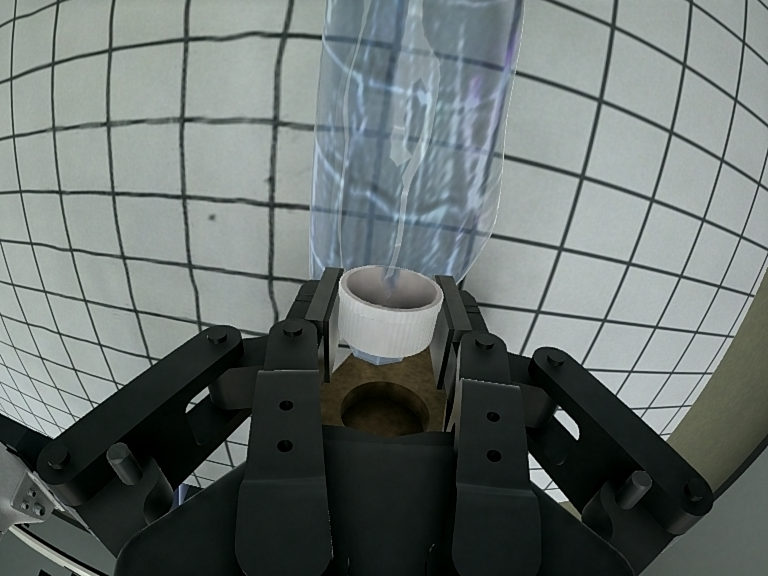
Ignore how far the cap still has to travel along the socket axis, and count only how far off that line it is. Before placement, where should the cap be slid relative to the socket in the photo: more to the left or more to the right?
It should be slid more to the right.

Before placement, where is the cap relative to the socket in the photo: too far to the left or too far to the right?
It's too far to the left.

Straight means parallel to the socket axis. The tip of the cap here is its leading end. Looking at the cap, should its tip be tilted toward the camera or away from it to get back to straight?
away

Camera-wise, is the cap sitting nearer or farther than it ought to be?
farther
